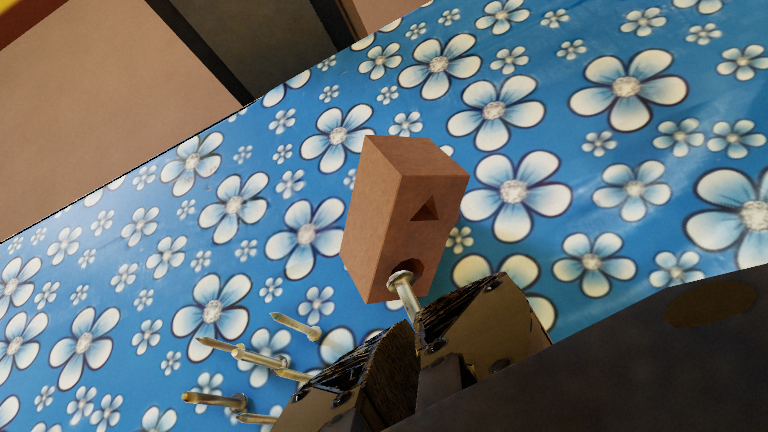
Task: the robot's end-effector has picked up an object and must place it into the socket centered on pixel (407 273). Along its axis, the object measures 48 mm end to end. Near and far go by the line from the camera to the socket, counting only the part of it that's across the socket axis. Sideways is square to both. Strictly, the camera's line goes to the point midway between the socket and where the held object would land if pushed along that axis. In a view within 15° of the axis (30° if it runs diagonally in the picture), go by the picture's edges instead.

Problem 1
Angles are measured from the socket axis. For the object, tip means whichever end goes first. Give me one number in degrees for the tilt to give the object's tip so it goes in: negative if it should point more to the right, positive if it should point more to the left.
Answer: +7.1°
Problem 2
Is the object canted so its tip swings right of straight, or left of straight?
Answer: Right
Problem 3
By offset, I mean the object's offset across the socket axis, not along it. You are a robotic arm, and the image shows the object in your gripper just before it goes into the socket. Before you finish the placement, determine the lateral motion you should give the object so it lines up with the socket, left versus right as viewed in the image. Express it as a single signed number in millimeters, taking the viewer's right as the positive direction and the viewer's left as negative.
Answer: +4 mm
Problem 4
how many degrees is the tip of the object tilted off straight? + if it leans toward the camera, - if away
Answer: +6.8°
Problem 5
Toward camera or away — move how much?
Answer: 12 mm away from the camera.
